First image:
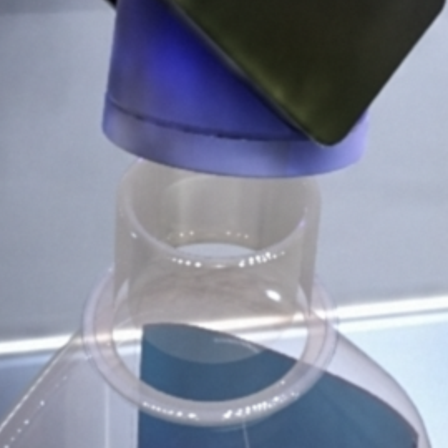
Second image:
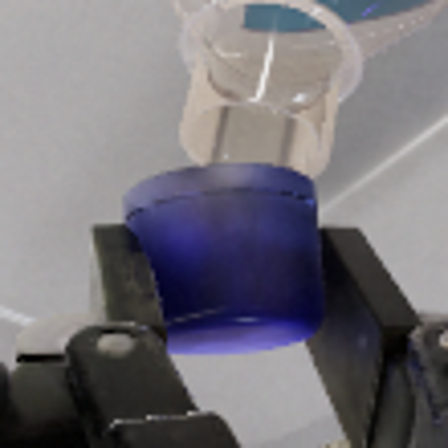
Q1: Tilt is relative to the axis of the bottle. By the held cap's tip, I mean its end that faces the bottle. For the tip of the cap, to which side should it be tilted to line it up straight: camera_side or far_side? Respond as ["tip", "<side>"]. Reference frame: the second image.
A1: ["tip", "far_side"]
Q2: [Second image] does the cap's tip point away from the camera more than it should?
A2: no
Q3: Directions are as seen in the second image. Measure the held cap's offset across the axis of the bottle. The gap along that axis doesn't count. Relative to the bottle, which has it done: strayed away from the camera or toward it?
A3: toward
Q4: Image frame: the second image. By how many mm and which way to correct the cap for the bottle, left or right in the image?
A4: 4 mm right
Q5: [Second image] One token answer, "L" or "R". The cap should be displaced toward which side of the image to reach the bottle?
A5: R
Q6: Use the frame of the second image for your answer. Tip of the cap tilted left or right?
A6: Left
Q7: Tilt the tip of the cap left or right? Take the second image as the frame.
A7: Right
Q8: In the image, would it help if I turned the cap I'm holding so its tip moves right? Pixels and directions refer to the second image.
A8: Yes
